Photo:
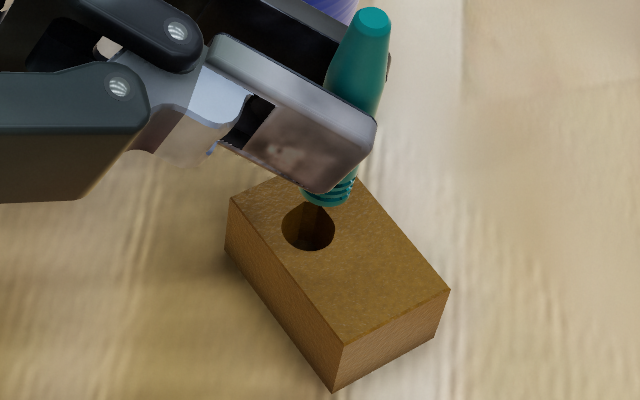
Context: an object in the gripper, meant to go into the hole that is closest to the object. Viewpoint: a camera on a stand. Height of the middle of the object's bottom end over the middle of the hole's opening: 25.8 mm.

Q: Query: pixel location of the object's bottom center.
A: (324, 183)
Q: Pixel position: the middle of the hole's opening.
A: (308, 225)
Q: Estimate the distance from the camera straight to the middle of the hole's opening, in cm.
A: 31.6 cm
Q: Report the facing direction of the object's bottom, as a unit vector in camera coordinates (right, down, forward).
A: [-0.18, 0.59, 0.79]
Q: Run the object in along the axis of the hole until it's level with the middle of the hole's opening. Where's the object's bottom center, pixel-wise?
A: (311, 251)
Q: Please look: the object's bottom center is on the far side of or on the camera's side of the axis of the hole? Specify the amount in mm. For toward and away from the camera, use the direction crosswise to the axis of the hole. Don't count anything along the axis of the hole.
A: 7.2 mm to the camera's side
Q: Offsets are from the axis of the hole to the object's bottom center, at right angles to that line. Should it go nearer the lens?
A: No
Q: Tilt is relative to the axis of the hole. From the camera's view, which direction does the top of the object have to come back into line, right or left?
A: Left
